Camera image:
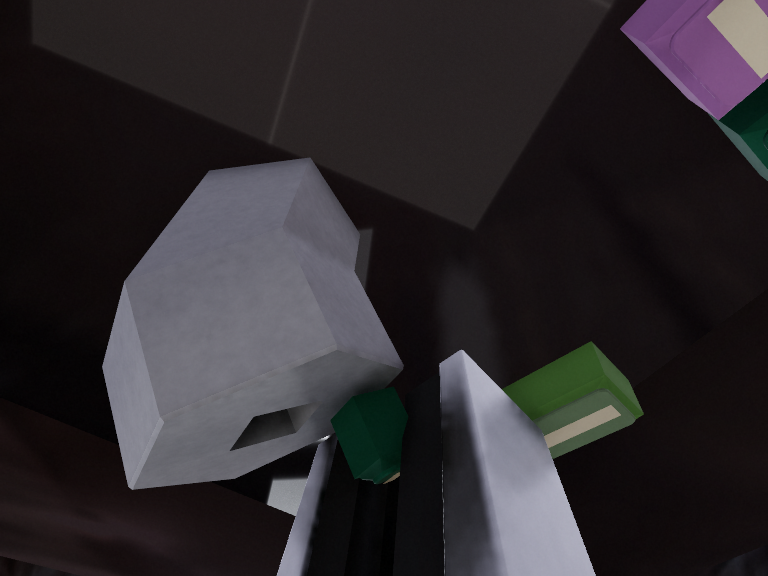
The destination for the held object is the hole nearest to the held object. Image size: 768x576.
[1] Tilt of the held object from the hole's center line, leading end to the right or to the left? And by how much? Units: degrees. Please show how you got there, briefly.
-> Leading end at [361, 403]
10 mm back along its center line: [389, 464]
If it were straight, that would be at [390, 464]
The difference has a component of 0.6 px to the left
At about 6.92 px/mm, that's 0.6 / 6.92 = 0.1 mm
Its rear end leans asin(0.1 / 10) = 1° that way, so its leading end points to the right
Answer: right, 1°

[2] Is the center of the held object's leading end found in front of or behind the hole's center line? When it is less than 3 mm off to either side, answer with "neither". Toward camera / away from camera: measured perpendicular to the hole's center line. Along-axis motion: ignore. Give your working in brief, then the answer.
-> Leading end at [361, 403], hole at [276, 425]
Gap along the axis ≈ 1.2 mm
Pushed straight in, it lands at [358, 396]
Its miss has a component of 7.9 px away from the viewer
Scale that way ≈ 1.99 px/mm
Offset = 7.9 / 1.99 = 4.0 mm
Answer: behind

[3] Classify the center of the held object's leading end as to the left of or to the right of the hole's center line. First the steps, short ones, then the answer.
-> Leading end at [361, 403], hole at [276, 425]
Gap along the axis ≈ 1.2 mm
Pushed straight in, it lands at [358, 396]
Its miss has a component of 86.6 px to the right
Scale that way ≈ 6.86 px/mm
Offset = 86.6 / 6.86 = 12.6 mm
Answer: right

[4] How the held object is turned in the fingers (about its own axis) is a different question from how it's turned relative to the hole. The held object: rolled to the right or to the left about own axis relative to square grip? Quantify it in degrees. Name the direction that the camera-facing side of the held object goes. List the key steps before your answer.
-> Across its leading end, its midline runs from [341, 408] to [381, 398]
Square in the fingers, that would run from [346, 403] to [376, 402]
So it's rolled about 21° to the left
Answer: left, 21°
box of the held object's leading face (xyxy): [330, 386, 393, 420]
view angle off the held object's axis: 74°
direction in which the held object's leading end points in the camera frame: [-0.42, -0.79, 0.44]
